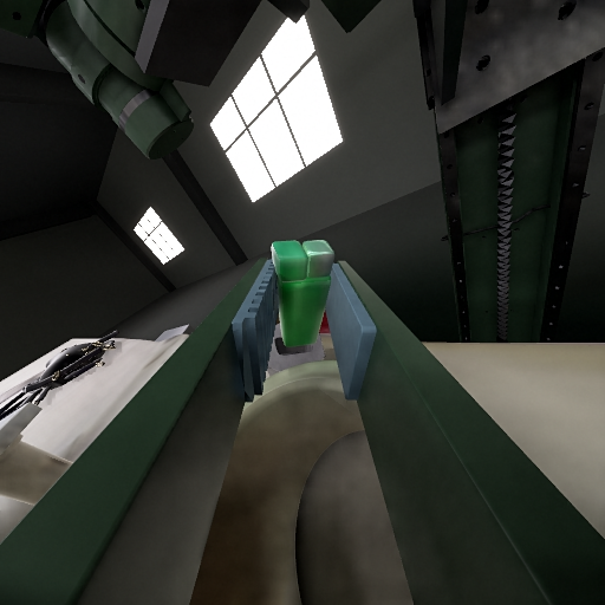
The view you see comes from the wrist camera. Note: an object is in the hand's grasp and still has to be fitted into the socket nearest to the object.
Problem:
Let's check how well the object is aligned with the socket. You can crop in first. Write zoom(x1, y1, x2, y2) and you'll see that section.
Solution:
zoom(240, 240, 380, 380)
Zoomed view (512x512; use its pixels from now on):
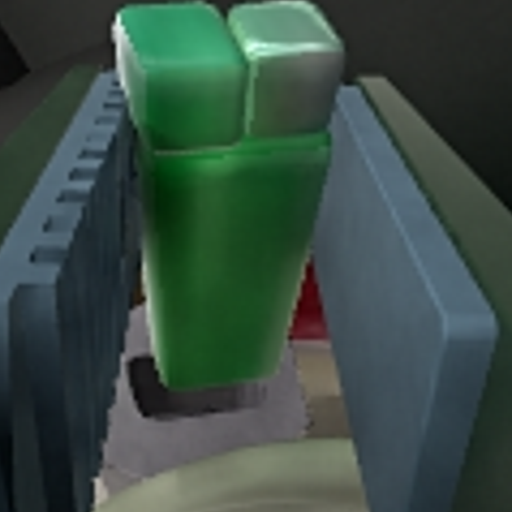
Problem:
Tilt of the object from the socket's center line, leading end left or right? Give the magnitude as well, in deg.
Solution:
Left, 0.7°
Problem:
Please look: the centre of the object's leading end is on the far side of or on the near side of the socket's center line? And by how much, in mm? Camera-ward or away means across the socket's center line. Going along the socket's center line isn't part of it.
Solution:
Far side, 2.1 mm
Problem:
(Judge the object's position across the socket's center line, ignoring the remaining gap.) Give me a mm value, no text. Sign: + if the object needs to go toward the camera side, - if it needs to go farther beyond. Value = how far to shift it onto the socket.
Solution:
2.1
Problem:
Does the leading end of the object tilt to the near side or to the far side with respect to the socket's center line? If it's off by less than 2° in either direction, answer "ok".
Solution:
ok
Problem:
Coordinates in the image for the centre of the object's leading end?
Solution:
(214, 364)
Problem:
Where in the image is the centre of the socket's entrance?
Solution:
(195, 381)
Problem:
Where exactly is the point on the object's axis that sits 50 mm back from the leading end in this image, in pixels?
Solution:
(230, 205)
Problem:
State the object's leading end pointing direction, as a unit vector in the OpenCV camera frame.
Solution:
[-0.06, 0.56, 0.83]
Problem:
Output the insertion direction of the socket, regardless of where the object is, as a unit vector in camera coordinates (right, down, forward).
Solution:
[-0.04, 0.56, 0.83]
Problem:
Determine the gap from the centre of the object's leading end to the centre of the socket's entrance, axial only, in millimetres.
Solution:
3.6 mm
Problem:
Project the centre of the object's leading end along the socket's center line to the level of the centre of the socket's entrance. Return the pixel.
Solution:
(214, 371)
